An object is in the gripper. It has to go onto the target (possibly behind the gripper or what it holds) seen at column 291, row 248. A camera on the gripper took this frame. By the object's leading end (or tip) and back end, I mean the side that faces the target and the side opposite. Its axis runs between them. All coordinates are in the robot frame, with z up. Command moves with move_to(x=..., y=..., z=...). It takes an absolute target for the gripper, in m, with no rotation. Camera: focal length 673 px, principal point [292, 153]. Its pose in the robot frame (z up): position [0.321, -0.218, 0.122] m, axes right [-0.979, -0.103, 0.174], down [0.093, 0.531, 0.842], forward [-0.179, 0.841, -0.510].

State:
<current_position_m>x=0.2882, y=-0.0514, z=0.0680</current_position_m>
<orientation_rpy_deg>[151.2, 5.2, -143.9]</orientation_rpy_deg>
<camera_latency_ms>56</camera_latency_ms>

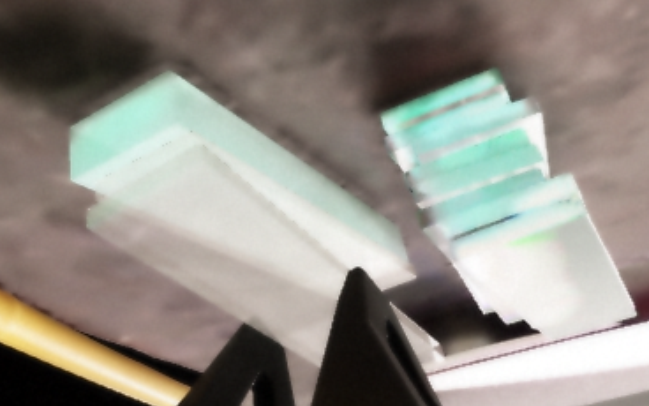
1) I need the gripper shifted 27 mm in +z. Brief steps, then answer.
Now at x=0.2882, y=-0.0514, z=0.0680
Move by x=0.0000, y=0.0000, z=0.0270
x: 0.2882 + 0.0000 = 0.2882
y: -0.0514 + 0.0000 = -0.0514
z: 0.0680 + 0.0270 = 0.0950
So: move_to(x=0.2882, y=-0.0514, z=0.0950)

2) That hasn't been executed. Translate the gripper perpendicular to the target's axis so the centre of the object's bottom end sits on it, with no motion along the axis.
move_to(x=0.2868, y=-0.0427, z=0.0680)

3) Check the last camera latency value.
56 ms
